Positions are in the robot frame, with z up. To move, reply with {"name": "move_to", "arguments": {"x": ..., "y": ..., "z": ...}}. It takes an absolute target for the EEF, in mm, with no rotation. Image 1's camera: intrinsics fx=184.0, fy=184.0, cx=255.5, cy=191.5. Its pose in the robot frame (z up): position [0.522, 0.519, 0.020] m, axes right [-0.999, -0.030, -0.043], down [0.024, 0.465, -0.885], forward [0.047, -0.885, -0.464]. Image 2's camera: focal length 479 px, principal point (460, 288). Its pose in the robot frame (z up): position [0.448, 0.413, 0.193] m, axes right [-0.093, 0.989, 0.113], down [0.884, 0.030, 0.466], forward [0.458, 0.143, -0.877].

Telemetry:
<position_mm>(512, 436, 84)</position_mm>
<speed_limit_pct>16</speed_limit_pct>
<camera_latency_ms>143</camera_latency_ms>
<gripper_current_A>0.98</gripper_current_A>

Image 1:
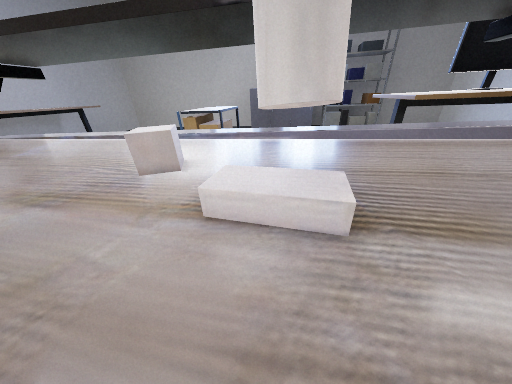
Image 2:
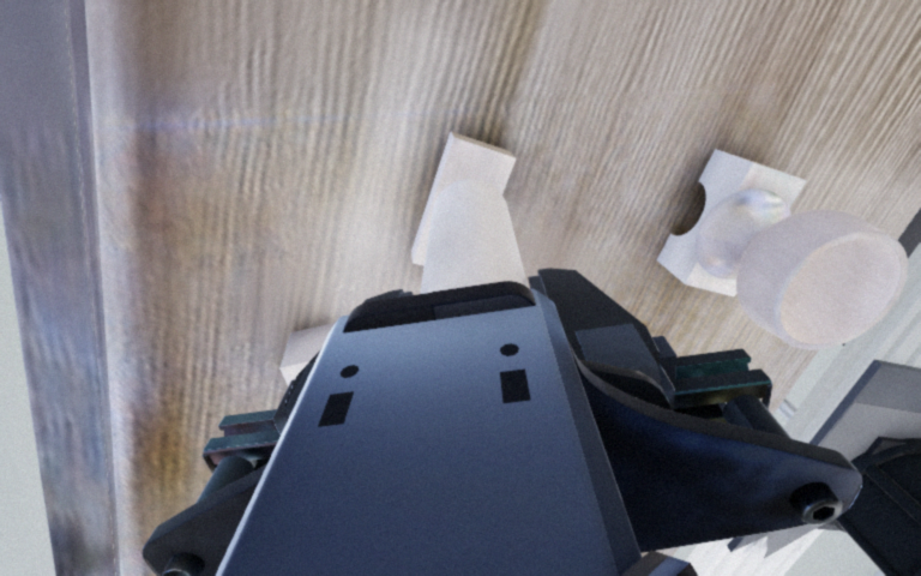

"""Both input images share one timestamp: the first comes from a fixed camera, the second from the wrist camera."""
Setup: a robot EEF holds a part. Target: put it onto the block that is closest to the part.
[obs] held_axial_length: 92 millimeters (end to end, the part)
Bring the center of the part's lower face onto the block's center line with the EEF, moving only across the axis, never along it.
{"name": "move_to", "arguments": {"x": 521, "y": 437, "z": 84}}

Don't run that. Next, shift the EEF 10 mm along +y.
{"name": "move_to", "arguments": {"x": 512, "y": 446, "z": 84}}

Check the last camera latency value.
143 ms
